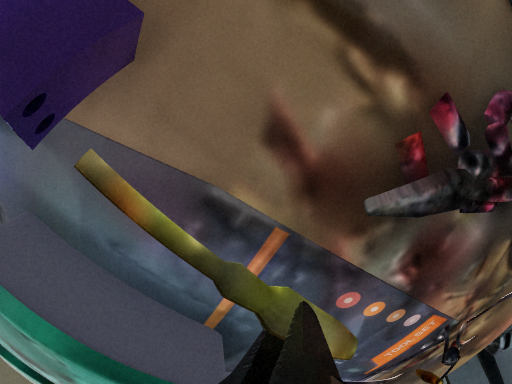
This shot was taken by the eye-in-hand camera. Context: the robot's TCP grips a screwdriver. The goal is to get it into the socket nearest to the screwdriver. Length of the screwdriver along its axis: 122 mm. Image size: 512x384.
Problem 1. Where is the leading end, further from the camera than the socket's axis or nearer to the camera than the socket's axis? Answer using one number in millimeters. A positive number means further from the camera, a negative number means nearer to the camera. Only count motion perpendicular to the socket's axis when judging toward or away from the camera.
2.0

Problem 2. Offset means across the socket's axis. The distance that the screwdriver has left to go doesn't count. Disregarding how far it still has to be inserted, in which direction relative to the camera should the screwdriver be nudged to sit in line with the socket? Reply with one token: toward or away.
toward

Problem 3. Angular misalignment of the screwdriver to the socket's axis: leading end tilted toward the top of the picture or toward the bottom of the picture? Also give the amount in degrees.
0°

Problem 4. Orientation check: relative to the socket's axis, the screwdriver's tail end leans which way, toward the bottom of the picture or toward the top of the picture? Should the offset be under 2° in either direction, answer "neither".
neither

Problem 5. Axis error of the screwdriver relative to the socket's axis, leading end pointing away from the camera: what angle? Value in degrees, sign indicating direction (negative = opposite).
-1

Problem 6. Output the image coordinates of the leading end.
(81, 156)

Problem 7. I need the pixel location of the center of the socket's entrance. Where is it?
(34, 105)

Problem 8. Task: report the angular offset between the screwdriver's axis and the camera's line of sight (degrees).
72

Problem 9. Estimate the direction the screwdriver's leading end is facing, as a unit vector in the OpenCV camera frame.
[-0.69, -0.65, -0.31]

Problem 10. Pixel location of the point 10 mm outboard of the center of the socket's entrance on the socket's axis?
(54, 128)

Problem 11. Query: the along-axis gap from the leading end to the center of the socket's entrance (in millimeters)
20.4

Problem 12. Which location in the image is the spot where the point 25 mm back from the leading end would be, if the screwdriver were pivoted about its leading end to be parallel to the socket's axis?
(153, 222)

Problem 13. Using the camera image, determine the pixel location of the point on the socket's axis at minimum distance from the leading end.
(79, 155)

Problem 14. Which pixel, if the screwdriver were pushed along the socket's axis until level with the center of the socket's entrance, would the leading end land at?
(37, 108)
